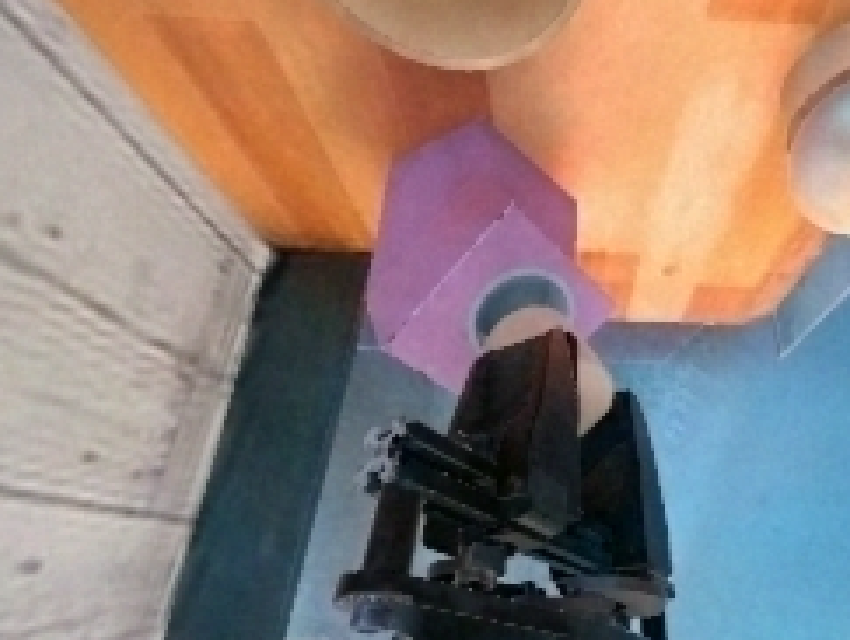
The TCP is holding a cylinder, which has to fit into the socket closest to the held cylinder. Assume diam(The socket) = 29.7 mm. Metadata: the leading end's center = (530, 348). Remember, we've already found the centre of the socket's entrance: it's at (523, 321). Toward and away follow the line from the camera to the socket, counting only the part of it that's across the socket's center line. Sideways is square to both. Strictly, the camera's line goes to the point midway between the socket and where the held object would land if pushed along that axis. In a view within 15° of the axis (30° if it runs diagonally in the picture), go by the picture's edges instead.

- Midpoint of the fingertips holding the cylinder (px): (562, 380)
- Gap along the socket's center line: 5.0 mm
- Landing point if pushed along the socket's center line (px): (524, 340)
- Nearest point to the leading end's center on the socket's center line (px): (529, 329)
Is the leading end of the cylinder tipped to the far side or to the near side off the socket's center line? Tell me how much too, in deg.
Near side, 1°
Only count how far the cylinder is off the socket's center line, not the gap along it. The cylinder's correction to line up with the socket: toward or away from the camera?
Toward
